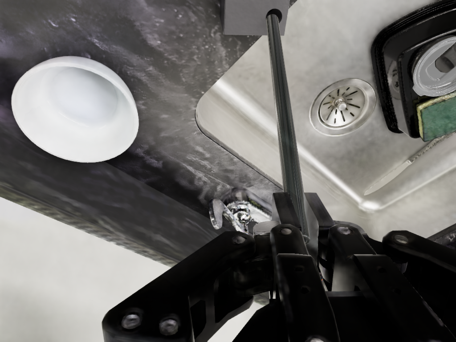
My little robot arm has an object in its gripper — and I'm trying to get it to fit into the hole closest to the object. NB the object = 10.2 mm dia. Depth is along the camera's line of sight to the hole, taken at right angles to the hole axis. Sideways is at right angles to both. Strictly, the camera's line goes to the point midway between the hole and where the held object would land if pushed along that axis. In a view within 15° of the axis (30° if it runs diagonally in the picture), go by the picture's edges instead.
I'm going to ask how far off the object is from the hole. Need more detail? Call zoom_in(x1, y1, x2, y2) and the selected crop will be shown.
zoom_in(220, 0, 320, 100)
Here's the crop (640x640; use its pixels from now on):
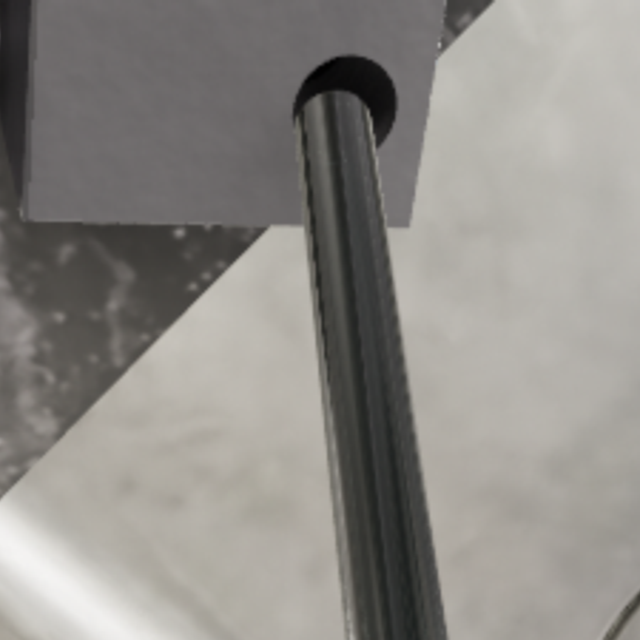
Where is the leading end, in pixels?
[332, 128]
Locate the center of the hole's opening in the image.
[344, 111]
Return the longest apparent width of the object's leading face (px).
79
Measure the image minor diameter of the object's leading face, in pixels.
72
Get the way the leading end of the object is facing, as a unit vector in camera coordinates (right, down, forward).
[0.02, -0.76, 0.65]
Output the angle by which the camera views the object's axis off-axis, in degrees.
26
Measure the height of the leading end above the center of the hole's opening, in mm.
6.1
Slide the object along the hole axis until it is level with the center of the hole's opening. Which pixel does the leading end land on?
[324, 112]
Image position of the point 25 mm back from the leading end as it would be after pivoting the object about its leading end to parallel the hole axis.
[369, 196]
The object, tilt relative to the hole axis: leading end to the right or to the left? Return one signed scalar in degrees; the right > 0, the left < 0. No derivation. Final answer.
10
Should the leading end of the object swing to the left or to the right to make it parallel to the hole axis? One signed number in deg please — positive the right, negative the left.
-10
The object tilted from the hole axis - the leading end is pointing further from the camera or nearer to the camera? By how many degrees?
3° nearer
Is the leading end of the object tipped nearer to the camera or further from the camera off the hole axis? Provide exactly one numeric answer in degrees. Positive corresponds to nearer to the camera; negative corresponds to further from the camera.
3
